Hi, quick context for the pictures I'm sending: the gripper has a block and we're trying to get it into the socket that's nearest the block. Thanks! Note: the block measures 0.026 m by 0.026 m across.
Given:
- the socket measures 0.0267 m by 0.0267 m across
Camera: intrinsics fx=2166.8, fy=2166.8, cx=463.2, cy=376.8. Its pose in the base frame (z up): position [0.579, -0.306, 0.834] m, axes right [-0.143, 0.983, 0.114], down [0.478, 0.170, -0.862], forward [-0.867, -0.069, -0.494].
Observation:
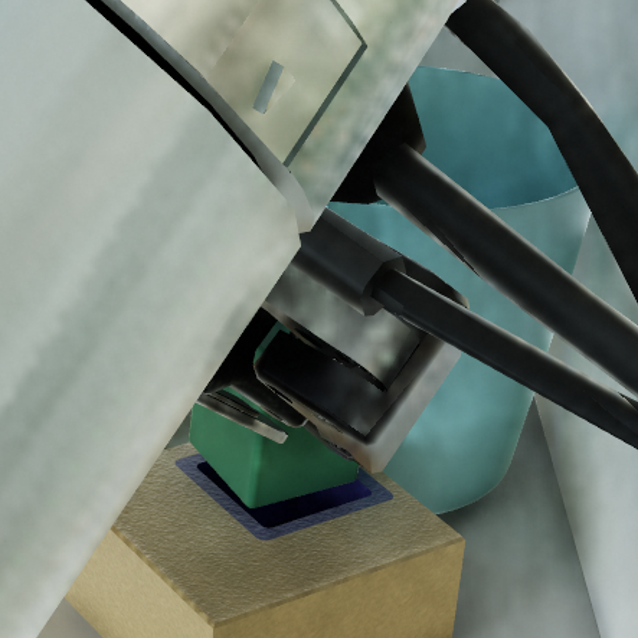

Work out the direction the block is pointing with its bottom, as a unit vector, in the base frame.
[-0.04, -0.05, -1.00]
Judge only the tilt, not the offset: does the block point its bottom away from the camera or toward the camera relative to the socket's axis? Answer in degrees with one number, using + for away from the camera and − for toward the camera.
3
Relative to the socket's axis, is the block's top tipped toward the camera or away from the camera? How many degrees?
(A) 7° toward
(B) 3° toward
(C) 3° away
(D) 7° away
B
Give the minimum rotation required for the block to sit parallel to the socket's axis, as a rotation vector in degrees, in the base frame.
[3, -3, 0]
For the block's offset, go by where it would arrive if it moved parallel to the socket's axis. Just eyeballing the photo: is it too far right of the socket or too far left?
It's too far left.
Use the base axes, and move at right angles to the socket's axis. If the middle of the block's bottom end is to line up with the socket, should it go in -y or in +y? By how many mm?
+y, 3 mm
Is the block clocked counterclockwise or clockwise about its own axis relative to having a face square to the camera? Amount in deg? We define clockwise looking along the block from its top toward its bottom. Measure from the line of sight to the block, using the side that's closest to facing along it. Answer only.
Counterclockwise, 35°
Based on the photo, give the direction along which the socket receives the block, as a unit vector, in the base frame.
[0.00, 0.00, -1.00]
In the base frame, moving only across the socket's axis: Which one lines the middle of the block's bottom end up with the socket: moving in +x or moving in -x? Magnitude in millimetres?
+x, 1 mm
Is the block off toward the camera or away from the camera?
away from the camera
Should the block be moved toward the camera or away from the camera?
toward the camera
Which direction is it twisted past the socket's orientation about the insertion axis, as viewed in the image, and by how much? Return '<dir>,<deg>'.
clockwise,3
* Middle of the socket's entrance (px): (284, 479)
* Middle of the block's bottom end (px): (272, 461)
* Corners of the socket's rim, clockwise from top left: (193, 465), (300, 433), (374, 494), (266, 529)
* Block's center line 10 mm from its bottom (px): (277, 421)
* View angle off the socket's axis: 57°
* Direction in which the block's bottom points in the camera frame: [-0.16, 0.83, 0.54]
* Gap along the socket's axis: 3 mm
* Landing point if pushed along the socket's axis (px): (271, 474)
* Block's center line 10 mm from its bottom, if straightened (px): (275, 420)
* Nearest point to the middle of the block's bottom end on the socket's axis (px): (285, 466)
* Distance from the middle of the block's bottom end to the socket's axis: 3 mm
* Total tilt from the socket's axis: 4°
